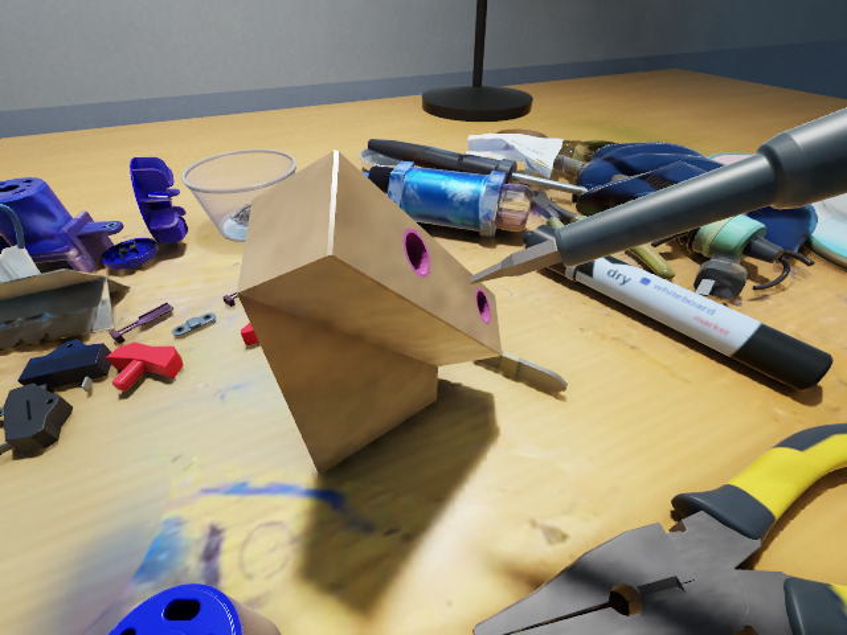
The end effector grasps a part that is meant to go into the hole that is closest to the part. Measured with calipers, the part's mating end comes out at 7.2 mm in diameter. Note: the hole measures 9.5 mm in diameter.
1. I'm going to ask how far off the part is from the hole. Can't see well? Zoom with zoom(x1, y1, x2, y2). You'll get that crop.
zoom(340, 160, 600, 420)
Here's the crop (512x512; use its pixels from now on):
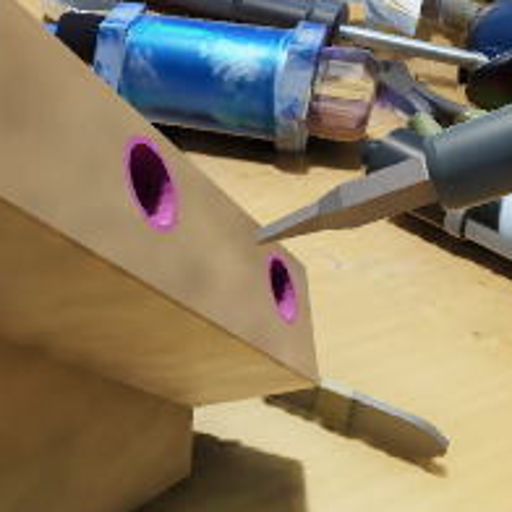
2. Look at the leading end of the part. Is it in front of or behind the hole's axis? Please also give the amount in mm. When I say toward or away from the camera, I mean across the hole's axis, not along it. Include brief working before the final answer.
Leading end at [258, 236], hole at [152, 183]
Gap along the axis ≈ 11.7 mm
Pushed straight in, it lands at [160, 265]
Its miss has a component of 18.5 px toward the viewer
Scale that way ≈ 4.14 px/mm
Offset = 18.5 / 4.14 = 4.5 mm
So: In front, 4.5 mm
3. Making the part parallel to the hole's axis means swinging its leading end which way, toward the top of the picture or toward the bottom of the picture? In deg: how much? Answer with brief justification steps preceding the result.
Leading end at [258, 236]
20 mm back along its center line: [463, 166]
If it were straight, that would be at [466, 175]
The difference has a component of 9.7 px toward the top of the picture
At about 11.41 px/mm, that's 9.7 / 11.41 = 0.9 mm
Its tail end leans asin(0.9 / 20) = 3° that way, so its leading end points toward the bottom of the picture
So: Up, 3°
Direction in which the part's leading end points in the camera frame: [-0.84, 0.26, 0.48]
